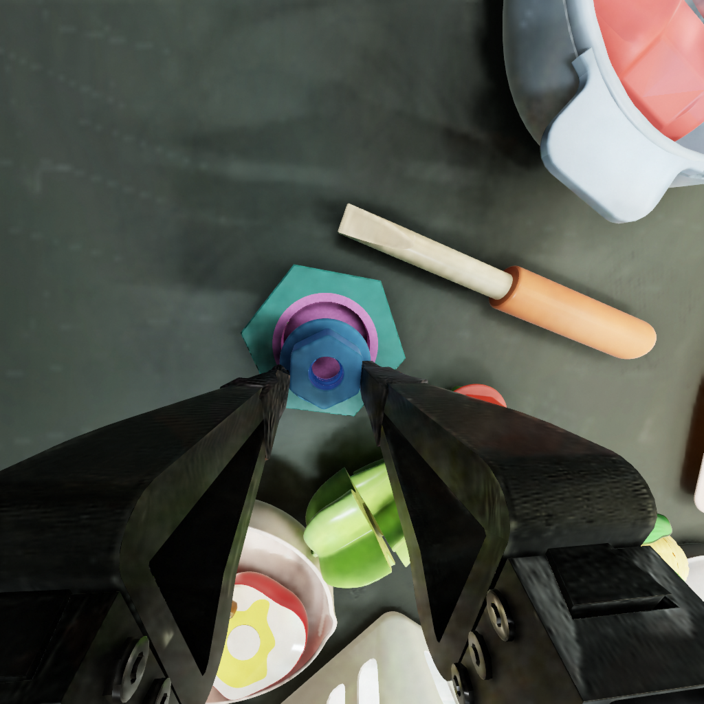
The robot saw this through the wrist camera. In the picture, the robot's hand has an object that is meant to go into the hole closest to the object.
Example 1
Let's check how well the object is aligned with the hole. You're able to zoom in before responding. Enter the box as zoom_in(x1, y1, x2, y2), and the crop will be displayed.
zoom_in(240, 230, 450, 440)
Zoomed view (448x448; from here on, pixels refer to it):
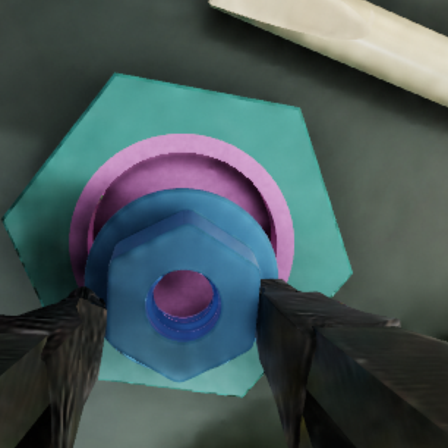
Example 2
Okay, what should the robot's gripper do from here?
Move the object 4.6 mm up in the image. Then guide it straight in.
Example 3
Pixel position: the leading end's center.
(182,282)
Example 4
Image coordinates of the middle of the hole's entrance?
(183,248)
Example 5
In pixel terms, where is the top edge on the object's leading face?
(180,186)
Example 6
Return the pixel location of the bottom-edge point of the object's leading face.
(184,369)
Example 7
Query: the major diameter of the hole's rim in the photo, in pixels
189 px
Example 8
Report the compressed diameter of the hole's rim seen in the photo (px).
183 px
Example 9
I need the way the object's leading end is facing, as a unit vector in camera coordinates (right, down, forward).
[-0.09, -0.27, 0.96]
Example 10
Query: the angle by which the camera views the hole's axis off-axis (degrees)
13.6°
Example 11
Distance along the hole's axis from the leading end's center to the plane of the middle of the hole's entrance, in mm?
Unclear when looking along the axis: about 3 to 16 mm. A look from the side would help.
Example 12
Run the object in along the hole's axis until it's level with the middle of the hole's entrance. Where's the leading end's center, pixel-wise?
(182,271)
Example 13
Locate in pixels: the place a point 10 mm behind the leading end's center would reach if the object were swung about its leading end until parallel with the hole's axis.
(183,299)
